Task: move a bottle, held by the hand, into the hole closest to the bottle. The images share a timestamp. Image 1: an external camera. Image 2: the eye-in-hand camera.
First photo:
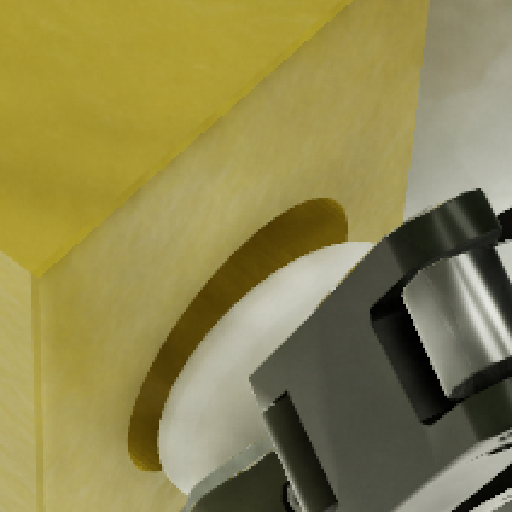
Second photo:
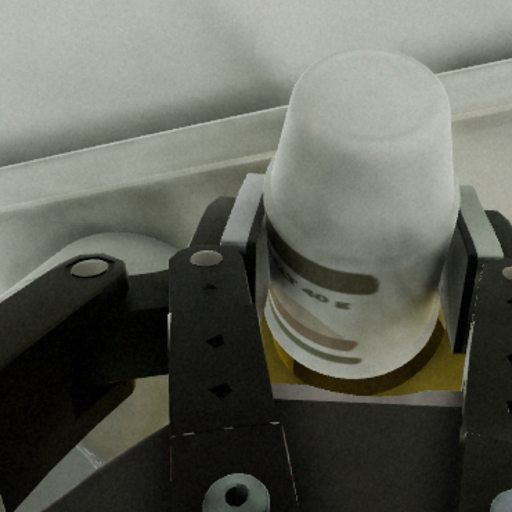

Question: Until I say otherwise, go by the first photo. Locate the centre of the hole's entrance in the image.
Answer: x=239, y=336

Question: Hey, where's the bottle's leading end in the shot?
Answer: x=281, y=364

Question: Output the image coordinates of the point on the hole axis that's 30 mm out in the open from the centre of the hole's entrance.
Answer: x=408, y=463

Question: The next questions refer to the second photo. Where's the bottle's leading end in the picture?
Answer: x=350, y=297

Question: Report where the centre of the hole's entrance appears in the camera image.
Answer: x=357, y=311

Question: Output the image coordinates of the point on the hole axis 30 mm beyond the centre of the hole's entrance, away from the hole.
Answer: x=338, y=246

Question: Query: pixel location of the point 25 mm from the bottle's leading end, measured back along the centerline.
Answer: x=356, y=240

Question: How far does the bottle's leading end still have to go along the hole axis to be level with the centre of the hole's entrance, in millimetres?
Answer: 7 mm

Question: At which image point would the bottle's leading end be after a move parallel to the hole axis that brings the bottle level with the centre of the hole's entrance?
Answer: x=355, y=311

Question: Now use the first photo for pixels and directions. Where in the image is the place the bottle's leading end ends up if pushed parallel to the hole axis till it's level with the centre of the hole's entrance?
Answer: x=242, y=335

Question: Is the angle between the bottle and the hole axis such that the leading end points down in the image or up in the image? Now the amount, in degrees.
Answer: 7 degrees up

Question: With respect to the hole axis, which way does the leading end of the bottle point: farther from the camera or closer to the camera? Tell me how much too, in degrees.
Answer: 9 degrees farther

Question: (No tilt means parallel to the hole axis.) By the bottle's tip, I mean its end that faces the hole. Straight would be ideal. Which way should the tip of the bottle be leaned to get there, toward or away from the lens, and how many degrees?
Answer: Toward the lens, 9°

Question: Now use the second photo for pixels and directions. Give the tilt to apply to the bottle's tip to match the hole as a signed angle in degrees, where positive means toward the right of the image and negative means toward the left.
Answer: +11°

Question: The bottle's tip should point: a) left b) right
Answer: b
